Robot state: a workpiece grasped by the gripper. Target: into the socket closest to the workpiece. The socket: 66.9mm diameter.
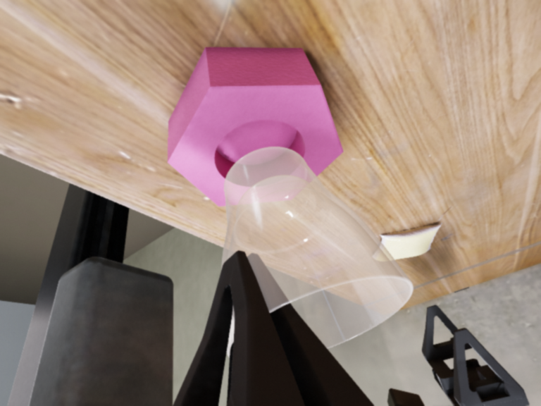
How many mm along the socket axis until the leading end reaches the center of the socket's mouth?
16.9 mm

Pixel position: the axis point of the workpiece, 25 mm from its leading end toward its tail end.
(275, 204)

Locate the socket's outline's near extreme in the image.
(252, 121)

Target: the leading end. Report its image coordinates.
(265, 179)

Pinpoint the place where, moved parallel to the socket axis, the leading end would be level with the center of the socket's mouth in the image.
(261, 162)

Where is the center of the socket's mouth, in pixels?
(260, 157)

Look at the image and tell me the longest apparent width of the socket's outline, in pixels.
92

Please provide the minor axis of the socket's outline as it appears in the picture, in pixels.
65

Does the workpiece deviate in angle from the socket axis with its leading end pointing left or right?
left

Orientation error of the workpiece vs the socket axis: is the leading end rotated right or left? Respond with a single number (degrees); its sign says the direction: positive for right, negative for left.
-5.6

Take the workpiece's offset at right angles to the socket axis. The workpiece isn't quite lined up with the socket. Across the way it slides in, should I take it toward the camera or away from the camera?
toward

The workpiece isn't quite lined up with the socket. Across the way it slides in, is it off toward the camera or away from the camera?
away

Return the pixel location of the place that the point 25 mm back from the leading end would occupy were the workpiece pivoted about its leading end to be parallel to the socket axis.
(272, 207)

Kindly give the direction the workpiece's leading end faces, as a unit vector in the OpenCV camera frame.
[-0.27, -0.72, 0.64]

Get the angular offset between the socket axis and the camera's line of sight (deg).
45.6

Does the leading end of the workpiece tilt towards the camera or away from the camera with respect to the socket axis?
away

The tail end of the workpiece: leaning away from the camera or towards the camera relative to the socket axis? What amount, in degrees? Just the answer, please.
4.4° towards
